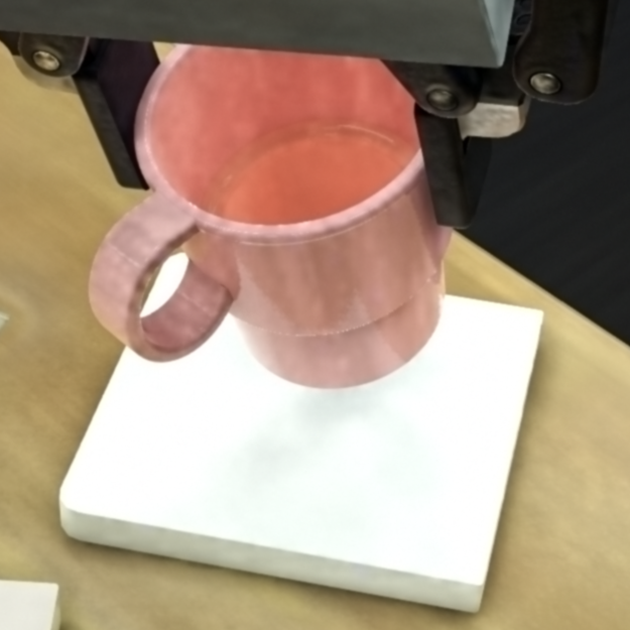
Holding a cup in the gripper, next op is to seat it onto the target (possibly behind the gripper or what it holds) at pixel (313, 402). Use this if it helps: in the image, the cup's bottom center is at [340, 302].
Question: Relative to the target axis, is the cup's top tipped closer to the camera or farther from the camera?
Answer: Closer

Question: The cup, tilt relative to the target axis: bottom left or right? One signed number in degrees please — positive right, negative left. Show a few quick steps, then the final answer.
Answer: Bottom at [340, 302]
50 mm back along its center line: [303, 159]
If it were straight, that would be at [355, 120]
The difference has a component of 48.5 px left
At about 4.95 px/mm, that's 48.5 / 4.95 = 9.8 mm
Its top leans asin(9.8 / 50) = 11° that way, so its bottom points right
Answer: 11
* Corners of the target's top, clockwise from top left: [165, 242], [544, 310], [490, 593], [51, 505]
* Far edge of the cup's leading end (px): [341, 219]
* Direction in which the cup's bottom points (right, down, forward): [0.16, 0.54, 0.83]
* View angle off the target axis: 45°
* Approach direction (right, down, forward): [-0.05, 0.71, 0.70]
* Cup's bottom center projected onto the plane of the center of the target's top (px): [332, 402]
